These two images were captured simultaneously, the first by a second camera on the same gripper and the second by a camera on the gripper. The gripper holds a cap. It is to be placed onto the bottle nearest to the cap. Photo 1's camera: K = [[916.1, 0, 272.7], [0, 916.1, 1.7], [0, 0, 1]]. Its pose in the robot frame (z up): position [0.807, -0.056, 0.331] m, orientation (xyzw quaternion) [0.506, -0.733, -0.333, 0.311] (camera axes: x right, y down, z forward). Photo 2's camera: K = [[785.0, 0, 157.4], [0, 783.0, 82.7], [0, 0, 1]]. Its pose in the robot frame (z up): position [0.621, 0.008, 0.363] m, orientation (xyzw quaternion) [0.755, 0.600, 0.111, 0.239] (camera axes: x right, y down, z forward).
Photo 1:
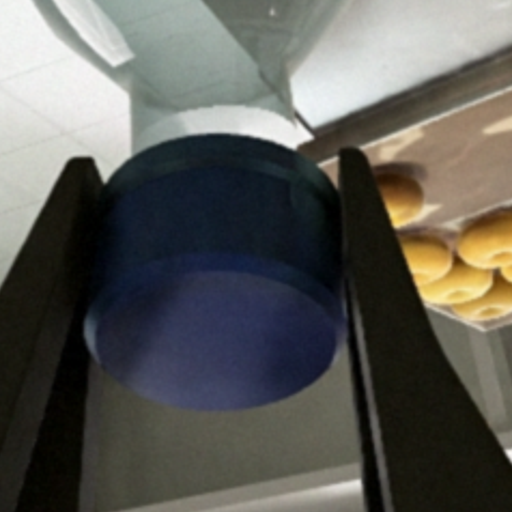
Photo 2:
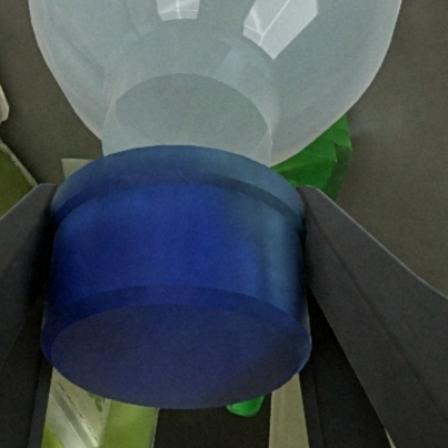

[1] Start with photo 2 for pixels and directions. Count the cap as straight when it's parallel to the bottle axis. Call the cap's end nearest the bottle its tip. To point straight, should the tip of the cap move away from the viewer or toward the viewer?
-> away
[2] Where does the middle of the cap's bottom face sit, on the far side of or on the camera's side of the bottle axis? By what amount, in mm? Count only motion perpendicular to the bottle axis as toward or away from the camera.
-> far side, 3.5 mm
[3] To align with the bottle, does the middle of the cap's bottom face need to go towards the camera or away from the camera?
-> towards
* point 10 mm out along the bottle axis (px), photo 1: (221, 208)
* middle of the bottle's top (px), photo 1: (215, 148)
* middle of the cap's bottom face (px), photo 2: (177, 223)
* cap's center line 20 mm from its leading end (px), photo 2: (174, 362)
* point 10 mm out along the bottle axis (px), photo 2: (179, 187)
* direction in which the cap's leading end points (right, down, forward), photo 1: [-0.02, -0.60, 0.80]
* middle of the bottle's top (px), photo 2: (185, 148)
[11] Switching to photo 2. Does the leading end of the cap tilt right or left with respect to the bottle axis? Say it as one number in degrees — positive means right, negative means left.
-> -6
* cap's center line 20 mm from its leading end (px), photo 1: (216, 346)
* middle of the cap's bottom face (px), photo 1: (220, 221)
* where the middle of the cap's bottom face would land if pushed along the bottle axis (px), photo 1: (213, 137)
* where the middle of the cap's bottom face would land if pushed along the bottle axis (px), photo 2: (185, 166)
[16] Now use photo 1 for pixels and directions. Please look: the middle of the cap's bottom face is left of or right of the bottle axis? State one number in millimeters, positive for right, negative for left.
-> -0.3
